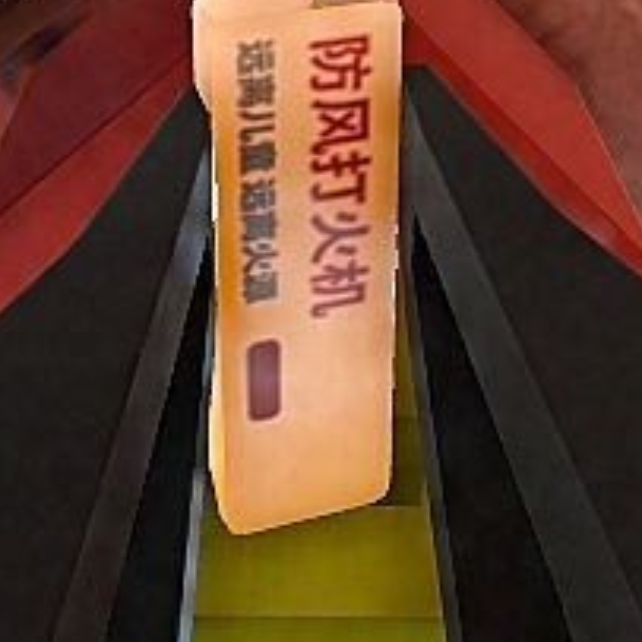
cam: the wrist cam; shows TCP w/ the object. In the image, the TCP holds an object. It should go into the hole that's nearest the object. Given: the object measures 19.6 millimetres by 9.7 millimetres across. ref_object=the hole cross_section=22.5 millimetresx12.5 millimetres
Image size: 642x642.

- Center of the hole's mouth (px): (343, 458)
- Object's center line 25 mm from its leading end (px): (298, 310)
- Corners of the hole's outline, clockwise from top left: (252, 415), (430, 416), (443, 506), (248, 505)
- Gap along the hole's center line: 1 mm
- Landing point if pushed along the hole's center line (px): (299, 495)
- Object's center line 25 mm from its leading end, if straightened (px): (303, 311)
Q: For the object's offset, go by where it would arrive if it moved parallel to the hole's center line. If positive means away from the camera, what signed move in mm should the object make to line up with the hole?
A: +5 mm
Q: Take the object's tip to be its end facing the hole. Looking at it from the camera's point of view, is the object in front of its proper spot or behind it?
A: front
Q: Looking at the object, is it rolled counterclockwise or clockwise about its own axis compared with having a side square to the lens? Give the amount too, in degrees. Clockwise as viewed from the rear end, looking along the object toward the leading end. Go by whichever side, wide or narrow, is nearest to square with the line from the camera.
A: 15° counterclockwise
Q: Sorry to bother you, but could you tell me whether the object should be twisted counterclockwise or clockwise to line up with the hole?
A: Clockwise
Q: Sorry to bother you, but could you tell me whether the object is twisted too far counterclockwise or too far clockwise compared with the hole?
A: Counterclockwise
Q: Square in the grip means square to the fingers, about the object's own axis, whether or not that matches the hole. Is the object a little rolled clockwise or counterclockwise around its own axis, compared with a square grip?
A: Counterclockwise
